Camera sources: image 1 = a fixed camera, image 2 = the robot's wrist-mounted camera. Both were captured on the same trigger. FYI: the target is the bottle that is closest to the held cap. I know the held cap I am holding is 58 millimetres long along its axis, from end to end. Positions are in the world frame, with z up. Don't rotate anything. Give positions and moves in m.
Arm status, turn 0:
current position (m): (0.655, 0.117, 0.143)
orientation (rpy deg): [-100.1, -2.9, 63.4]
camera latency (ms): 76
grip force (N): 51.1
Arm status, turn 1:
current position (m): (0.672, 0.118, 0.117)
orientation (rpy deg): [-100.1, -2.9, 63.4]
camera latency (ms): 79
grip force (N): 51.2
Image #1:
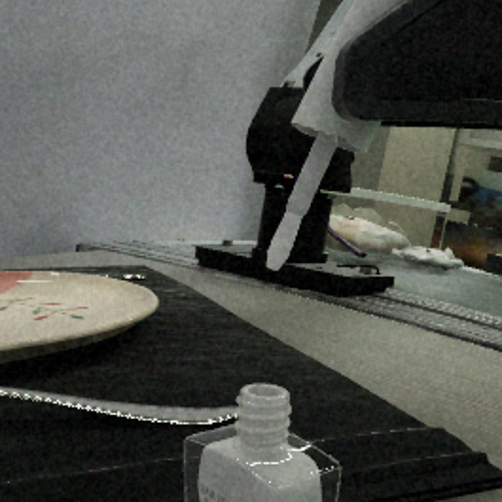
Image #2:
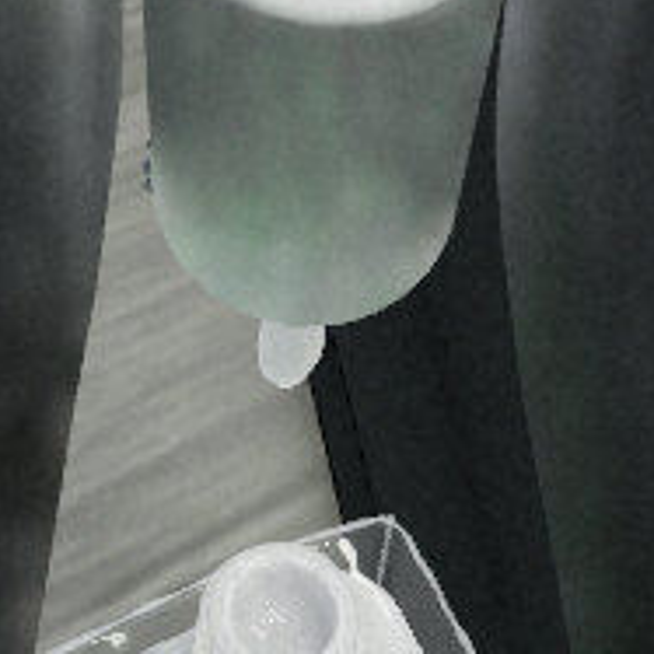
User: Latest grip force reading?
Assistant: 51.2 N
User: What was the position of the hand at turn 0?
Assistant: (0.655, 0.117, 0.143)
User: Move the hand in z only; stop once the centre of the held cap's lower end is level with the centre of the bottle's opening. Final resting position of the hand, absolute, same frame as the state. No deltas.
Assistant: (0.672, 0.118, 0.092)
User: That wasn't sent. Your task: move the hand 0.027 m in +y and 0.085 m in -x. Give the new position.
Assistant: (0.587, 0.145, 0.117)
